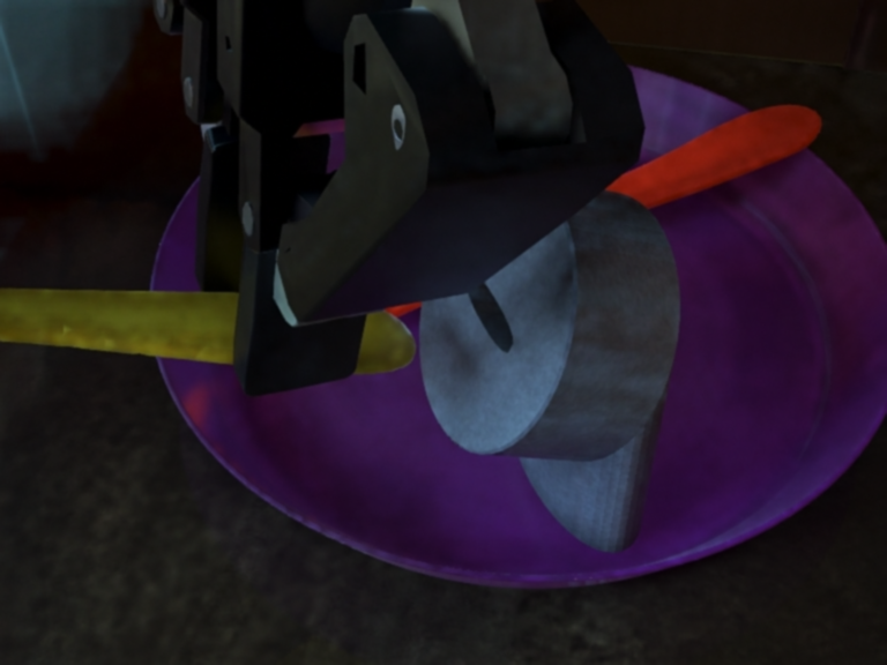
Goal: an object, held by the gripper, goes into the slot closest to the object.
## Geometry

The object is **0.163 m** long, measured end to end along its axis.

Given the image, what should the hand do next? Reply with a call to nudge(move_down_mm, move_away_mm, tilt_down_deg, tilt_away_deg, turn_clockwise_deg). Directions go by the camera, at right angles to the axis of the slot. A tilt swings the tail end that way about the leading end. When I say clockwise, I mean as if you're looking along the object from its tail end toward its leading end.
nudge(-7.3, -6.9, -5, 1, 0)
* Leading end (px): (410, 337)
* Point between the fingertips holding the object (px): (276, 329)
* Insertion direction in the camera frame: [0.86, 0.11, 0.50]
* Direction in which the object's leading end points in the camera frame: [0.85, 0.03, 0.52]
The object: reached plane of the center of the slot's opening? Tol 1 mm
No
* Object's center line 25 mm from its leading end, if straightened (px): (296, 322)
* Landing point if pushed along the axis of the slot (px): (466, 344)
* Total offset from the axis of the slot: 10.0 mm
